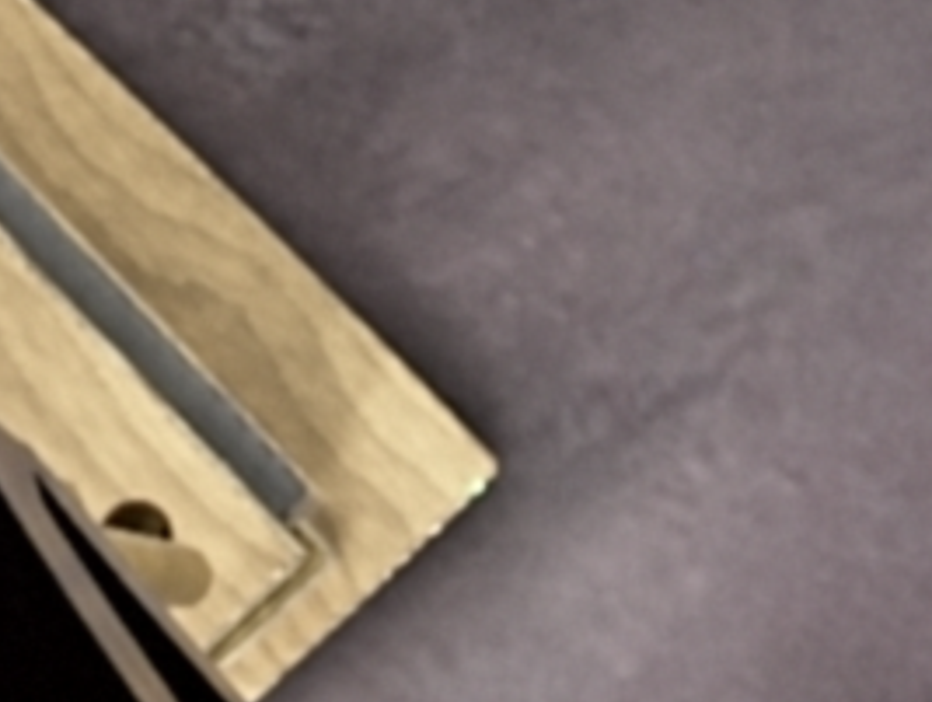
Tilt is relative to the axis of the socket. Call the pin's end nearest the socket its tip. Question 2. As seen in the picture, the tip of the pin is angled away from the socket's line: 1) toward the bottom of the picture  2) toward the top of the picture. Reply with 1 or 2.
1

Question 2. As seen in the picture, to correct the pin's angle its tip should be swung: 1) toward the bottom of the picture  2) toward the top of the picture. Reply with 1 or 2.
2

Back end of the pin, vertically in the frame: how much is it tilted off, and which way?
2°, up

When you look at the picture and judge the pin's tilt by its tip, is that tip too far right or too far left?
The tip is too far right.

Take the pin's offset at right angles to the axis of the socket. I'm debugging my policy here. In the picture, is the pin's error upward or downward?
Downward

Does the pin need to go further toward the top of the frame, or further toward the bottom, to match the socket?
Further toward the top

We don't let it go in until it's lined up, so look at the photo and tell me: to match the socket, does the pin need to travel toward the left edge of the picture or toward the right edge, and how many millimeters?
Toward the left edge, 7.1 mm

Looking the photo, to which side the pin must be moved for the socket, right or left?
Left
